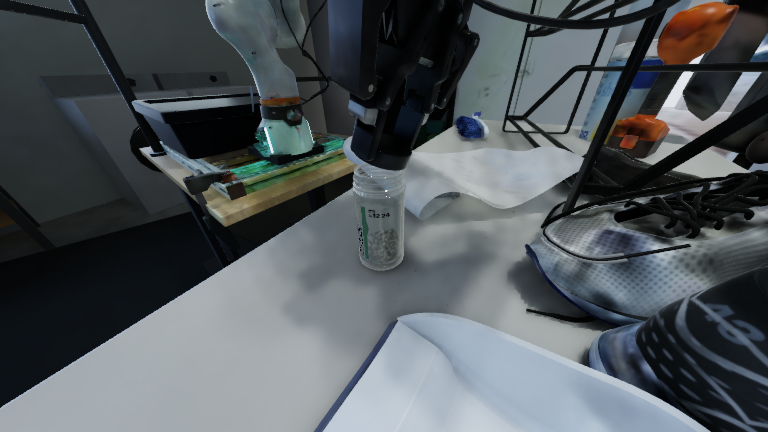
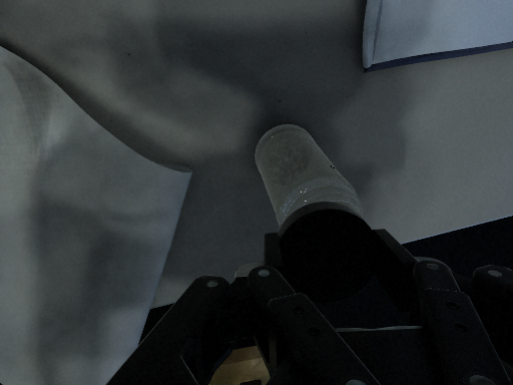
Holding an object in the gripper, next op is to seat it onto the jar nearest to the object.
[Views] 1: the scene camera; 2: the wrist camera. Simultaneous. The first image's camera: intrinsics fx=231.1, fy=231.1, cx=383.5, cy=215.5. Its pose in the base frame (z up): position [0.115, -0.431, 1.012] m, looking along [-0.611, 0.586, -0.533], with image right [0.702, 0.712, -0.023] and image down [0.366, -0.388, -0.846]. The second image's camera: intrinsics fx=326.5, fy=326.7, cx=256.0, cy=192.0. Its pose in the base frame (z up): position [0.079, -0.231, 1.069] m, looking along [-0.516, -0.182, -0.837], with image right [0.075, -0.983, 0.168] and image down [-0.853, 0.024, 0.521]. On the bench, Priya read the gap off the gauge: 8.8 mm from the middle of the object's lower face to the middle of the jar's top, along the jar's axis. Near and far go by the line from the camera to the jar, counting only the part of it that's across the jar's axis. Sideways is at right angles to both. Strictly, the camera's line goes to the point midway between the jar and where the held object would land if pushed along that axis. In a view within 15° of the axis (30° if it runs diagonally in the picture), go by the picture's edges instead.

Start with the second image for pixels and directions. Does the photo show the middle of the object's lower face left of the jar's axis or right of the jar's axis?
Left
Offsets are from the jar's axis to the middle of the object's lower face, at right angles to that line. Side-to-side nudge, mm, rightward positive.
7.1 mm
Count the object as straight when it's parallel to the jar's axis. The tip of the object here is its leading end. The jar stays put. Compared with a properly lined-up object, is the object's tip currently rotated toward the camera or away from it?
The tip is rotated 19° away from the camera.
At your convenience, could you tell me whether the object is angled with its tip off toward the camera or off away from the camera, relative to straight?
Away
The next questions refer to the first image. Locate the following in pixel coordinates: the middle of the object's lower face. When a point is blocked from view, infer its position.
(380, 156)
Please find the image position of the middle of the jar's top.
(378, 168)
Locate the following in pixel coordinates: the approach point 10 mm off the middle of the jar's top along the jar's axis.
(378, 157)
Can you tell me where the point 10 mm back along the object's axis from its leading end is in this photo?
(383, 145)
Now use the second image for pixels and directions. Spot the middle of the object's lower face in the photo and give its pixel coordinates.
(322, 247)
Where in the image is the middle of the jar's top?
(328, 230)
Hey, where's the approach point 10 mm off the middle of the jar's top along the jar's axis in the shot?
(335, 242)
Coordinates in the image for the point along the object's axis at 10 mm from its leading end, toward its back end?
(326, 256)
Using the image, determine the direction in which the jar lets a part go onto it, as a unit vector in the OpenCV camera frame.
[-0.17, -0.52, 0.84]
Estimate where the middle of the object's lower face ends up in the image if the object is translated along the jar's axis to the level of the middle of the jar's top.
(317, 236)
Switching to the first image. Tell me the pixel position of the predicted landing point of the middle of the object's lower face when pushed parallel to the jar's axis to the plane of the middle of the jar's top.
(380, 165)
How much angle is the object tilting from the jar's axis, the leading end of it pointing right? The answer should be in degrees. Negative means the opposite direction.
-19
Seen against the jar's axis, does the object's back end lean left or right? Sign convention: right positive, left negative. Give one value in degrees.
19
